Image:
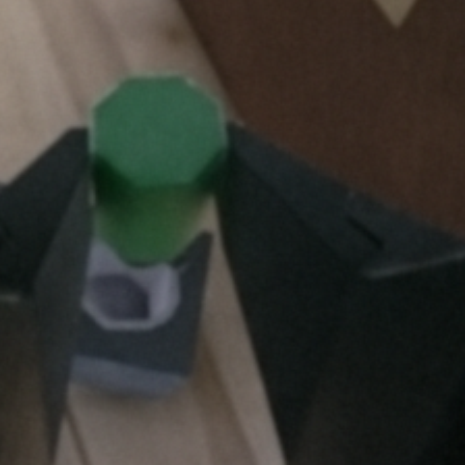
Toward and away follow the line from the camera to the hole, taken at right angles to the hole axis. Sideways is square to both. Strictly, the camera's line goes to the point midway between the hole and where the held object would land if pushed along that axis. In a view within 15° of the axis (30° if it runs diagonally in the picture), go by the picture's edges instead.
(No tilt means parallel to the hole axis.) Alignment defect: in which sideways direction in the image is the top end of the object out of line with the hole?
Left
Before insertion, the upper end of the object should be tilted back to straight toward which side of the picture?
Right
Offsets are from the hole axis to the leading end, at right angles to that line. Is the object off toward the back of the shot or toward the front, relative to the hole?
Toward the back
